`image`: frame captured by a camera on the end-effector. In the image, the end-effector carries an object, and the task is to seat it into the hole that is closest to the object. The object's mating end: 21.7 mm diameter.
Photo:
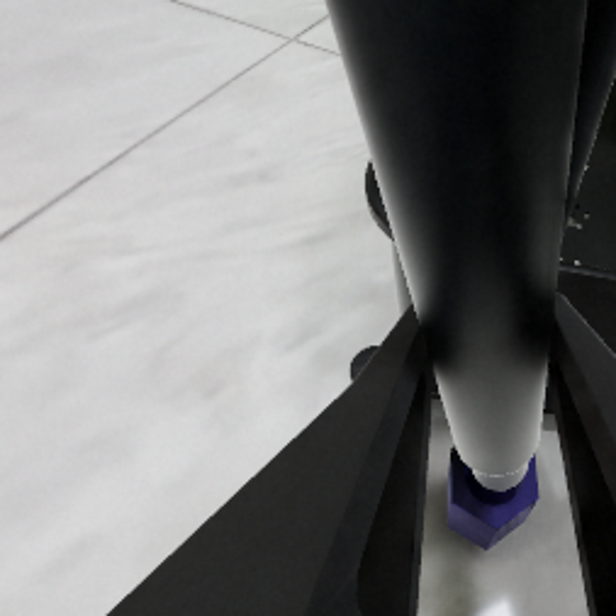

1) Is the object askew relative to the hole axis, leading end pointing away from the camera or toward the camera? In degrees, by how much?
3.9 degrees away
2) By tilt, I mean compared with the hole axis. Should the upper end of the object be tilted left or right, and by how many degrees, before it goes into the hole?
Right, 6.9 degrees
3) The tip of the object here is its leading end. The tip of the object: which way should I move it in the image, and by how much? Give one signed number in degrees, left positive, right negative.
6.9°
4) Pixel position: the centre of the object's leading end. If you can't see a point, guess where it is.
x=499, y=460
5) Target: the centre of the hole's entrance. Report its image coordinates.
x=494, y=472
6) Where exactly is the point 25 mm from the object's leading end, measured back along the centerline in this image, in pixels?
x=497, y=438
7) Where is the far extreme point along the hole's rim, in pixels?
x=504, y=443
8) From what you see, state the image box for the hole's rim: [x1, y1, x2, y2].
[465, 442, 523, 505]
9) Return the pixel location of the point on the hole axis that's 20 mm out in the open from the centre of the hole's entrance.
x=500, y=456
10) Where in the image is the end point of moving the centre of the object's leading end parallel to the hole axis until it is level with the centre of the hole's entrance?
x=495, y=472
